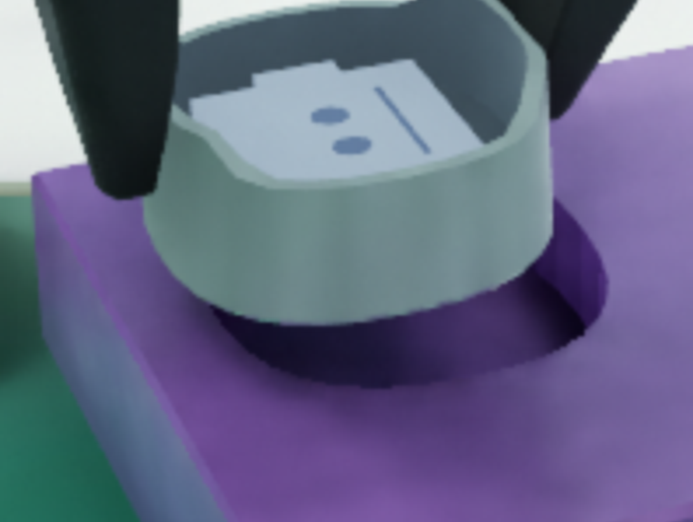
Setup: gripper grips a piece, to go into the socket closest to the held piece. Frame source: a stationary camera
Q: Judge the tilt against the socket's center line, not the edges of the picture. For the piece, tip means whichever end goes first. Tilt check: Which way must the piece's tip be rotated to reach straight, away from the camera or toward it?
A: The tip must be rotated 3.2° away from the camera.
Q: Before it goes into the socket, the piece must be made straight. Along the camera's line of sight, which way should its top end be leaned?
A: Toward the camera
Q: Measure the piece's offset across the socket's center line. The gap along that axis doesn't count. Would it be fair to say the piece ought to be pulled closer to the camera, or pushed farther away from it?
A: pushed
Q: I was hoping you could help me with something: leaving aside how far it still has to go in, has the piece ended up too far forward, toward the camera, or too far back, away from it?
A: forward
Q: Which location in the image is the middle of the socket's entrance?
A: [398, 262]
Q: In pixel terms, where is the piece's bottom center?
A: [347, 220]
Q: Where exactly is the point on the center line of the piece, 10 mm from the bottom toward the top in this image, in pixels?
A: [337, 80]
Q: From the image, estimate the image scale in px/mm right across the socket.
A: 15.0
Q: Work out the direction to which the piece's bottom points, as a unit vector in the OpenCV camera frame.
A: [0.01, 0.93, 0.36]
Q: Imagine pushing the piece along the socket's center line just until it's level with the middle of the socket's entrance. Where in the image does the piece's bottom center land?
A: [348, 283]
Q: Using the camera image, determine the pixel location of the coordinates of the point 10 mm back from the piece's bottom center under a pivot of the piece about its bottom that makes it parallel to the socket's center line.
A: [343, 83]
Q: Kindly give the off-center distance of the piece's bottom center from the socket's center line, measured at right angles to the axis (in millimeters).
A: 4.1 mm
